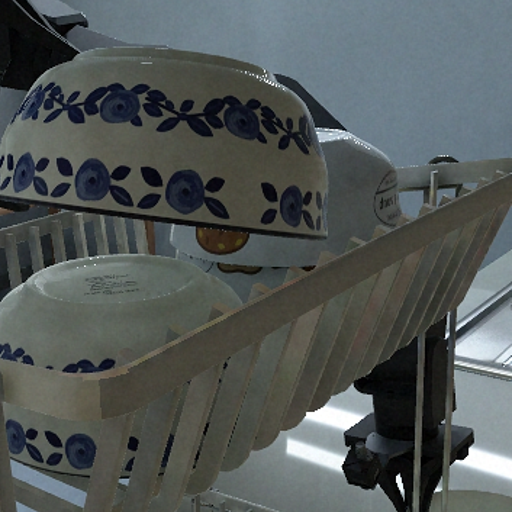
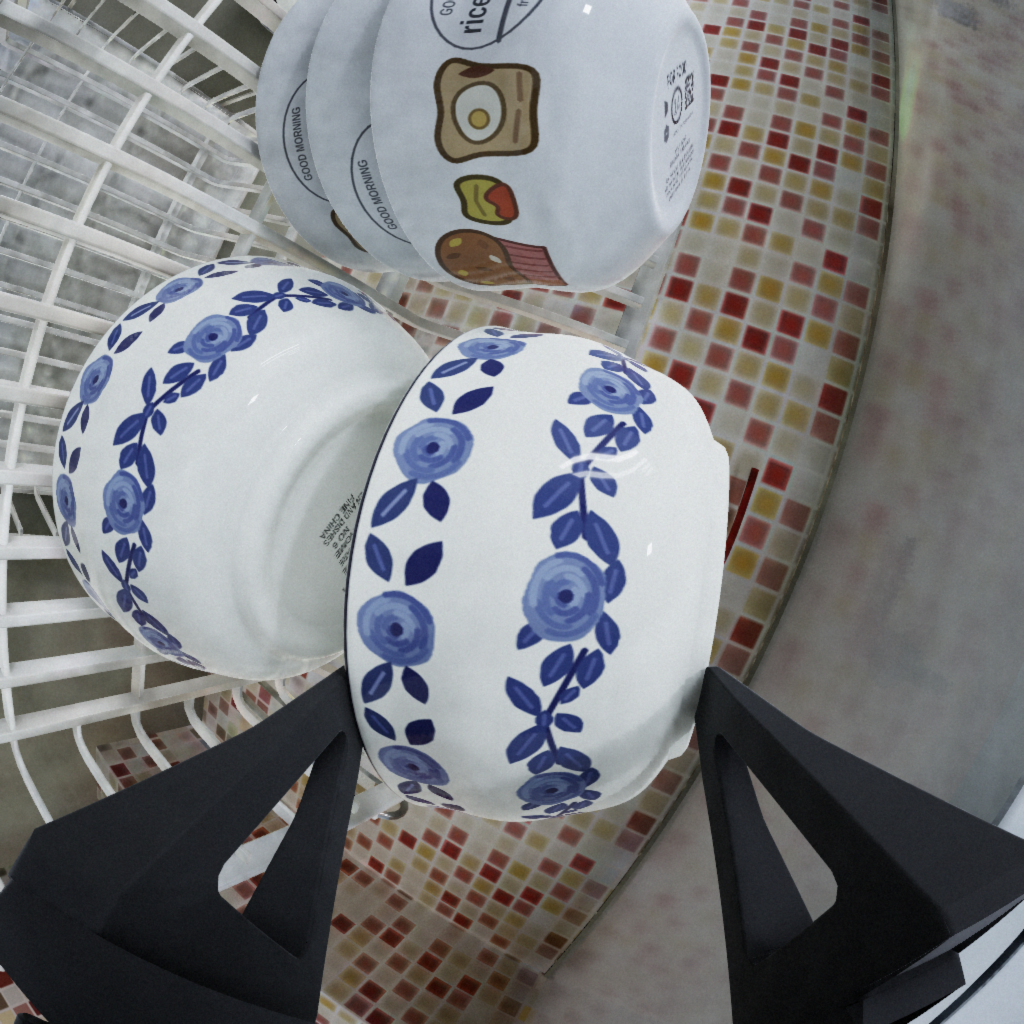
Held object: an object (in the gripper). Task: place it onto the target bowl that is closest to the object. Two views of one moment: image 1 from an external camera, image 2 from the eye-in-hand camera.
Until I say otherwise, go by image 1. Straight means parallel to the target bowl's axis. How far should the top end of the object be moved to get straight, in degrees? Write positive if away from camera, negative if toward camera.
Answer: -11.1°
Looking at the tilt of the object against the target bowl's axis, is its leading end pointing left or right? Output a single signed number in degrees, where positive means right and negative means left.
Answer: -10.7
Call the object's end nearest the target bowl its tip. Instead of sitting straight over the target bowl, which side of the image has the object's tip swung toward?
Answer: Left
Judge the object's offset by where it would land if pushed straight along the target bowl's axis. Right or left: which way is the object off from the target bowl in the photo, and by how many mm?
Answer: Right, 20 mm
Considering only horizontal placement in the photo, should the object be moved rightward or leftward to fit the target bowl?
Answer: It should be moved leftward.
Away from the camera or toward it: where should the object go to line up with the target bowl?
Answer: Away from it
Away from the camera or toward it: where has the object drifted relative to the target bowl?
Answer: Toward it
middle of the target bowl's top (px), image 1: (113, 276)
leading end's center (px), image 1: (152, 218)
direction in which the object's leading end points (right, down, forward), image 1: [-0.12, 0.99, 0.10]
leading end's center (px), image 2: (495, 571)
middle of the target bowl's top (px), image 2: (368, 531)
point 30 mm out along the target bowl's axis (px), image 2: (447, 572)
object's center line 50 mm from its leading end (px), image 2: (649, 594)
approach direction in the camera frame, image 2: [-0.86, -0.36, 0.36]
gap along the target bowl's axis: 33 mm
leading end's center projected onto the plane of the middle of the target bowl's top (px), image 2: (415, 533)
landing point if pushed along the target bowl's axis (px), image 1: (155, 286)
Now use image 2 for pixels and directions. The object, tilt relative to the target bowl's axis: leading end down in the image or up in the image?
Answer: down
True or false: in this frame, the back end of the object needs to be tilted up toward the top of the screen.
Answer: False
